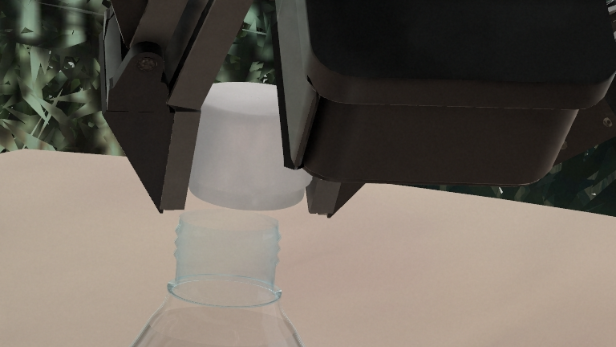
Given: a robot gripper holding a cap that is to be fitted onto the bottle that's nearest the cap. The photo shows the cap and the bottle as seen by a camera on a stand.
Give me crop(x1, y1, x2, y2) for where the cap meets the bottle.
crop(90, 60, 330, 300)
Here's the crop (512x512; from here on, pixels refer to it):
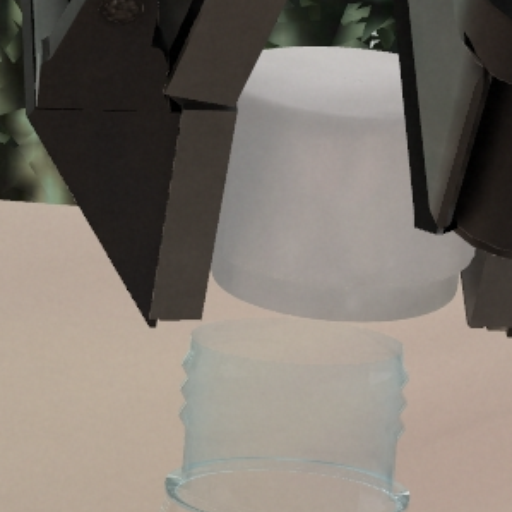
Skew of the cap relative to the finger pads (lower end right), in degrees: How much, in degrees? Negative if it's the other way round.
0
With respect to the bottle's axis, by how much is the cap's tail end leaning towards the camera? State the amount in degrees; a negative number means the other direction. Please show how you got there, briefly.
If it were straight, the cap would be seen about 79° from end-on
It's seen about 71° from end-on
Its tail end leans 79 - 71 = 8° closer to the camera, so its lower end points farther from the camera
Final answer: 8
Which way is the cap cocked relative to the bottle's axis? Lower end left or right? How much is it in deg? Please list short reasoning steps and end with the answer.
Lower end at [334, 281]
20 mm back along its center line: [347, 117]
If it were straight, that would be at [344, 112]
The difference has a component of 3.3 px right
At about 8.61 px/mm, that's 3.3 / 8.61 = 0.4 mm
Its tail end leans asin(0.4 / 20) = 1° that way, so its lower end points left
Final answer: 1° left
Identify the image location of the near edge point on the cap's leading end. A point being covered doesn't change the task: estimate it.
[331, 322]
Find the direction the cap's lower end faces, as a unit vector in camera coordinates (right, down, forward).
[-0.09, 0.95, 0.31]
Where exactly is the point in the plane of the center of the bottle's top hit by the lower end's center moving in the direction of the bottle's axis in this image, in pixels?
[328, 359]
